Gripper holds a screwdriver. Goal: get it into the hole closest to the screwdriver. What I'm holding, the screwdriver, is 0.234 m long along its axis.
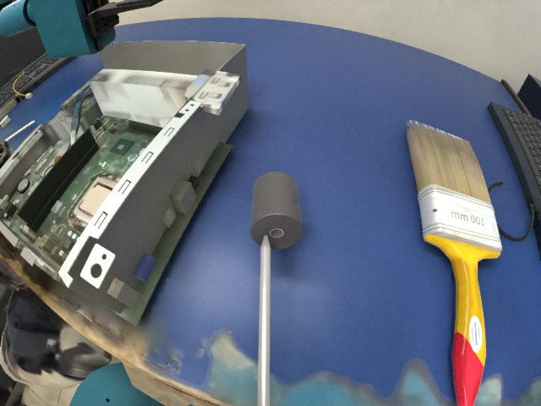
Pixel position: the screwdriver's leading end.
[265, 235]
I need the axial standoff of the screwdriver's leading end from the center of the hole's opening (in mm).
2.9 mm
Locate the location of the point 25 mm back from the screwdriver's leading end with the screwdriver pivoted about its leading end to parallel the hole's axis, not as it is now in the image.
[265, 265]
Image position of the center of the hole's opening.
[276, 233]
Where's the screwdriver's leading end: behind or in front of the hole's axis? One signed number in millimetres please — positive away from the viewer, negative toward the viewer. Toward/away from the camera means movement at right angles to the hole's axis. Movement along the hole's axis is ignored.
-0.6
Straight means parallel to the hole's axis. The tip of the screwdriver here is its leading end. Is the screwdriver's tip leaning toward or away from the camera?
It's leaning toward the camera.
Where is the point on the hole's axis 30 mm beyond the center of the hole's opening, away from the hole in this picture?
[277, 269]
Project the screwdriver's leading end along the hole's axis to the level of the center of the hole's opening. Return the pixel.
[265, 232]
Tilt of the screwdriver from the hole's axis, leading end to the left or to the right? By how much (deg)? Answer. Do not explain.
Right, 1.1°
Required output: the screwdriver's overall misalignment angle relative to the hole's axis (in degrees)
5.3°
